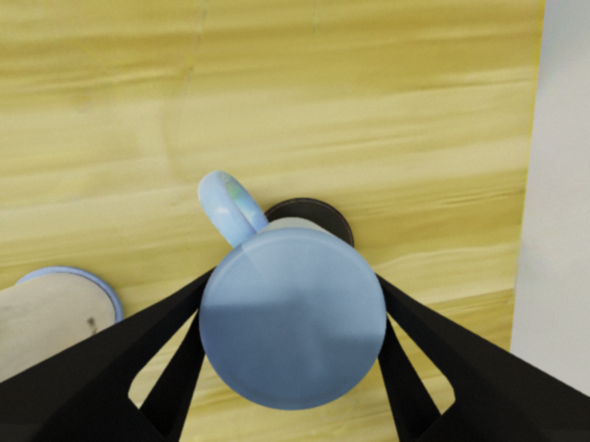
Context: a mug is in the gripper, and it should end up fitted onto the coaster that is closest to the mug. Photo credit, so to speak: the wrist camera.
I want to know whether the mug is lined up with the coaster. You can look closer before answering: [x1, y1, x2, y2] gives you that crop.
[120, 90, 440, 410]
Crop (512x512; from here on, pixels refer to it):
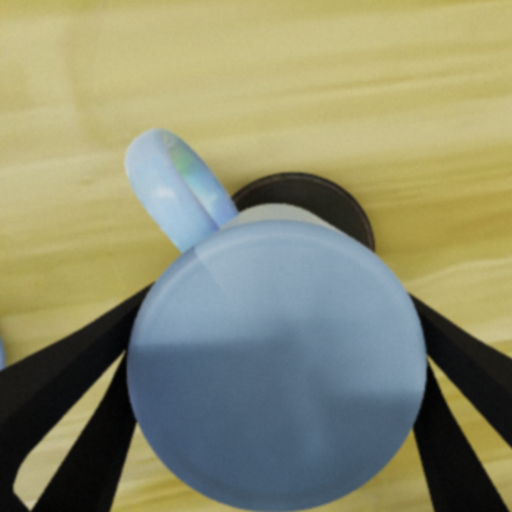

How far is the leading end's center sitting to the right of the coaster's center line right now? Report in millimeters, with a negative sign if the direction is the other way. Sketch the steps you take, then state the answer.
Leading end at (275, 276), coaster at (292, 259)
Gap along the axis ≈ 26.4 mm
Pushed straight on, it lands at (272, 260)
Its miss has a component of 19.6 px left
Scale that way ≈ 1.57 px/mm
Offset = 19.6 / 1.57 = 12.5 mm
Final answer: -12.5

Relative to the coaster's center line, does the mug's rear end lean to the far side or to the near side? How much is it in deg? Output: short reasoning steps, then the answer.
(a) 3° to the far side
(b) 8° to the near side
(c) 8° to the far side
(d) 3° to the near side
Leading end at (275, 276)
50 mm back along its center line: (276, 311)
If it were straight, that would be at (285, 326)
The difference has a component of 16.0 px to the near side
At about 2.32 px/mm, that's 16.0 / 2.32 = 6.9 mm
Its rear end leans asin(6.9 / 50) = 8° that way, so its leading end points to the far side
Final answer: b

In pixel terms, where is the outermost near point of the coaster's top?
(268, 175)

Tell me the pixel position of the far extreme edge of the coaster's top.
(313, 334)

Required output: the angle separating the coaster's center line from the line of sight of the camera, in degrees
21°

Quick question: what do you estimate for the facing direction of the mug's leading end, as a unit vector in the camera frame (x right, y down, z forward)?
[-0.03, -0.06, 1.00]
